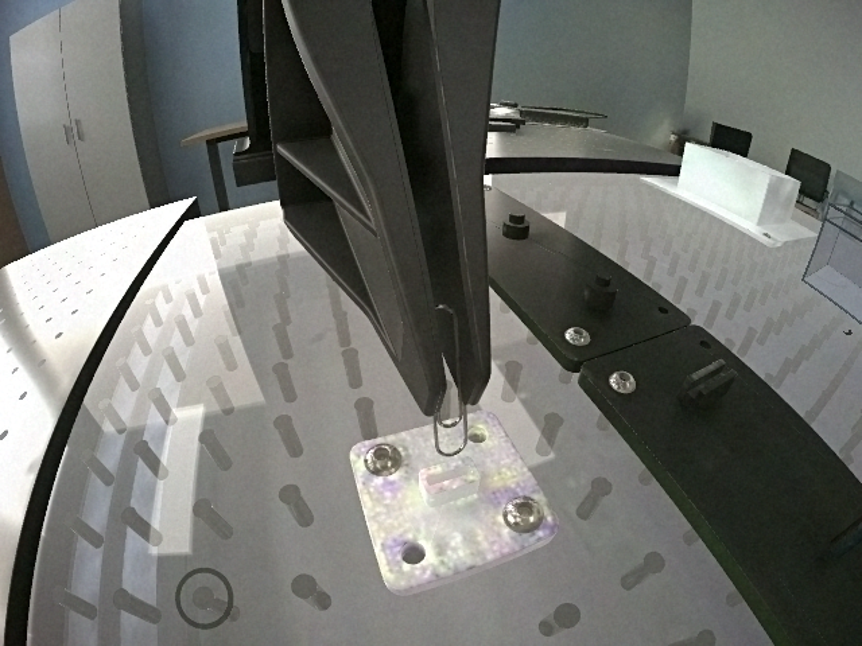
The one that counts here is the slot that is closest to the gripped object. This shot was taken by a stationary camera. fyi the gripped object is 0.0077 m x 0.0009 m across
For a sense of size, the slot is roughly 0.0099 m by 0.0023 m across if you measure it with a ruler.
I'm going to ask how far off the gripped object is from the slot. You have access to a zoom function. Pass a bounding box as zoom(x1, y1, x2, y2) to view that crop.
zoom(350, 340, 570, 560)
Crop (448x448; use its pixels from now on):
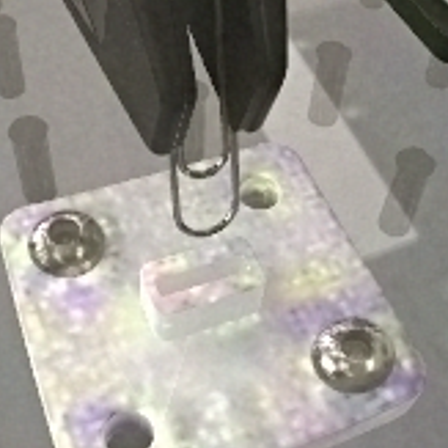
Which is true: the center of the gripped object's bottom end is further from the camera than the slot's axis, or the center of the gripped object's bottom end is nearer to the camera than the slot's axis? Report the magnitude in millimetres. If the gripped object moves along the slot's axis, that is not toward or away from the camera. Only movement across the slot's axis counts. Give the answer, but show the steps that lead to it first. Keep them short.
Leading end at (208, 235), slot at (202, 274)
Gap along the axis ≈ 0.7 mm
Pushed straight in, it lands at (208, 239)
Its miss has a component of 35.7 px further from the camera
Scale that way ≈ 7.66 px/mm
Offset = 35.7 / 7.66 = 4.7 mm
=> 4.7 mm further
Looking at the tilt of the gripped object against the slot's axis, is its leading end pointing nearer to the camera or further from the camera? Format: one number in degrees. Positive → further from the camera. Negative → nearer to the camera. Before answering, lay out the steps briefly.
If it were straight, the gripped object would be seen about 34° from end-on
It's seen about 51° from end-on
Its upper end leans 51 - 34 = 17° further from the camera, so its leading end points nearer to the camera
=> -17
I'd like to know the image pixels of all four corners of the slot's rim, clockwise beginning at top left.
(155, 279), (241, 252), (249, 269), (162, 296)
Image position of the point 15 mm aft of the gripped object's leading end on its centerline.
(200, 118)
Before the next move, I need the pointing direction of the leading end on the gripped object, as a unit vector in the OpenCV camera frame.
[0.08, 0.94, 0.32]
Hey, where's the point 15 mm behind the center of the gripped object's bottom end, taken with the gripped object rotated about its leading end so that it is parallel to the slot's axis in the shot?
(214, 147)
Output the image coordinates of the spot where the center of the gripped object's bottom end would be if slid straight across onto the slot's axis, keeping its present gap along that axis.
(203, 271)
